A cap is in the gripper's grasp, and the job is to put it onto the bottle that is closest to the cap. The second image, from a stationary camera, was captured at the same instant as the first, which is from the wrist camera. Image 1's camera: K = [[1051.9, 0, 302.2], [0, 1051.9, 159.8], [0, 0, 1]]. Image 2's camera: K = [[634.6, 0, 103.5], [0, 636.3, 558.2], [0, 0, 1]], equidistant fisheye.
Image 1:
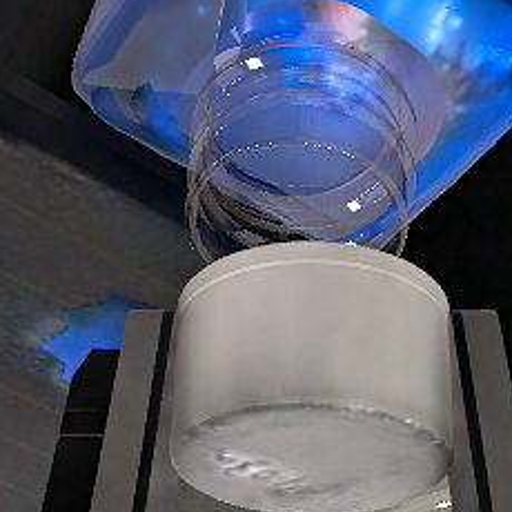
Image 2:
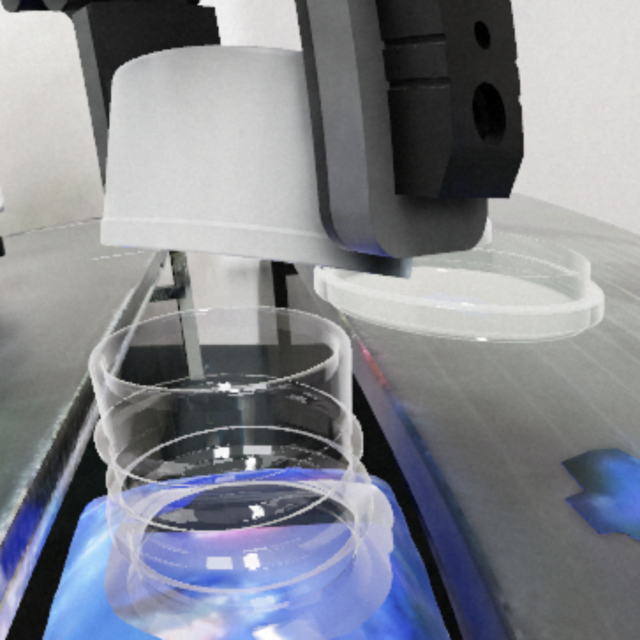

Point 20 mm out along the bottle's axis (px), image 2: (195,181)
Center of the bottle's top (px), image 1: (295,229)
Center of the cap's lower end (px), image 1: (313,316)
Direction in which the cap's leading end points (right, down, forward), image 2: [-0.03, 0.87, 0.49]
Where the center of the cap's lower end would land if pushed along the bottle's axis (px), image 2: (262,317)
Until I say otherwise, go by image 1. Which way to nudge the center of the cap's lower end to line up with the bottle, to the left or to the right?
Left
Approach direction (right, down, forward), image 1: [0.03, -0.60, 0.80]
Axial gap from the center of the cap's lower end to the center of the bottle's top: 0.0088 m
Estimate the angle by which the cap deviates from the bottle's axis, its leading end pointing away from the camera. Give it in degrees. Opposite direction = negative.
-14
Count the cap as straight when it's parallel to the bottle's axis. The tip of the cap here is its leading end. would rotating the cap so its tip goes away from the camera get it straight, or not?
yes
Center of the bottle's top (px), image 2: (218,338)
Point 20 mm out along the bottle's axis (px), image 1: (291,325)
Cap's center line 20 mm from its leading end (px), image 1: (311,442)
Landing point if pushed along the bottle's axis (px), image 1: (314,276)
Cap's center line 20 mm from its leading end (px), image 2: (265,110)
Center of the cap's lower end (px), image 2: (256,255)
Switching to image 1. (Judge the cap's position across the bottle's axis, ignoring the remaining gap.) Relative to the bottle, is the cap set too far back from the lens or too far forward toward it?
Too far back from the lens, 9.7 mm.
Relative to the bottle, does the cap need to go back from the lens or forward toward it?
Forward toward the lens, 9.7 mm.
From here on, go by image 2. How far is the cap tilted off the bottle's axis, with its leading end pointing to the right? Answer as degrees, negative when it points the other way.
-11
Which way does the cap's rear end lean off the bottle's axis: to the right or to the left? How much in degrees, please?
Right, 11°
